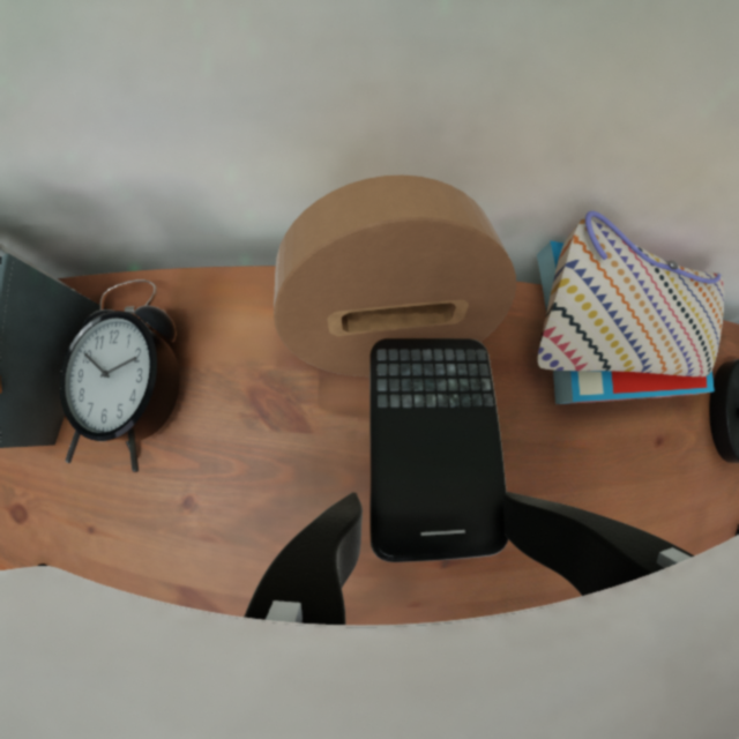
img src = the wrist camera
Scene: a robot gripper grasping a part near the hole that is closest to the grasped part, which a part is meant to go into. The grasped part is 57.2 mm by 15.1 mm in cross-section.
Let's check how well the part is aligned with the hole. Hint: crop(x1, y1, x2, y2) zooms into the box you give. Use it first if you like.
crop(190, 200, 650, 660)
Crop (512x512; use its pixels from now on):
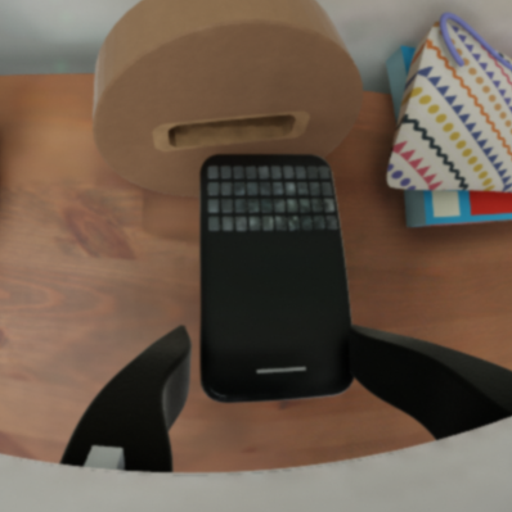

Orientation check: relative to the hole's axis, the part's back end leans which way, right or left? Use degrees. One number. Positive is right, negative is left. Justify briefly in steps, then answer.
Leading end at (264, 159)
50 mm back along its center line: (273, 270)
If it were straight, that would be at (290, 266)
The difference has a component of 17.7 px left
At about 2.57 px/mm, that's 17.7 / 2.57 = 6.9 mm
Its back end leans asin(6.9 / 50) = 8° that way, so its leading end points right
Answer: -8

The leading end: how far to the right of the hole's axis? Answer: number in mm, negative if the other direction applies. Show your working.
Leading end at (264, 159), hole at (232, 131)
Gap along the axis ≈ 17.5 mm
Pushed straight in, it lands at (256, 127)
Its miss has a component of 24.0 px right
Scale that way ≈ 2.17 px/mm
Offset = 24.0 / 2.17 = 11.1 mm
Answer: 11.1

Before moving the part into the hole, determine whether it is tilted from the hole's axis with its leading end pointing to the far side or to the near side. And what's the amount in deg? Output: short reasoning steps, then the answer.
If it were straight, the part would be seen about 59° from end-on
It's seen about 60° from end-on
Its back end leans 60 - 59 = 1° to the far side, so its leading end points to the near side
Answer: Near side, 1°

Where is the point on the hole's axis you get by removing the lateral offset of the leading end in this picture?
(239, 162)
